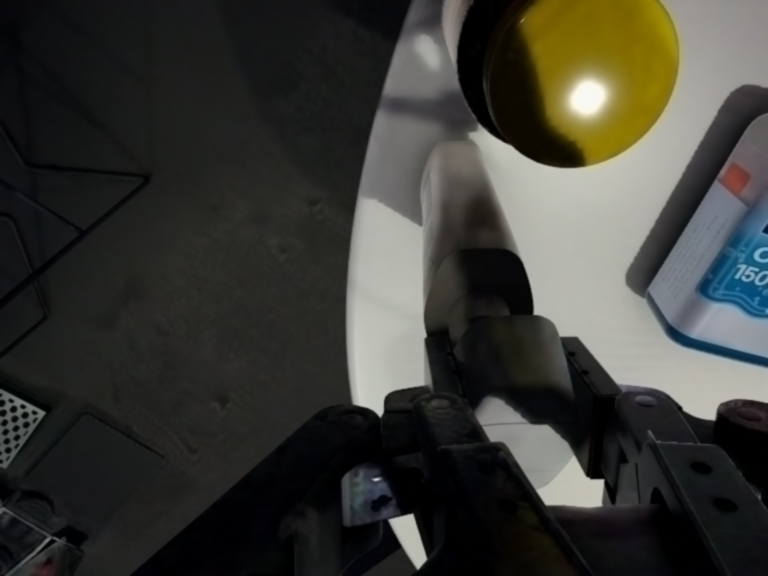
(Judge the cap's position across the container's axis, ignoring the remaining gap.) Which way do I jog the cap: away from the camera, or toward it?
toward
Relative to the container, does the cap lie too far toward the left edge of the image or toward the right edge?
It lies too far toward the right edge.
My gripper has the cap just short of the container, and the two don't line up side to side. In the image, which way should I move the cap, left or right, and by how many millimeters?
Left, 3.6 mm
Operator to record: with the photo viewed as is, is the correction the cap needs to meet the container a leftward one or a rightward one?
Leftward
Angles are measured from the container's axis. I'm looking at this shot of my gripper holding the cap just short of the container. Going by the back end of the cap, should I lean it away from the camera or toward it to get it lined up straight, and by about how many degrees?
Toward the camera, 11.0°
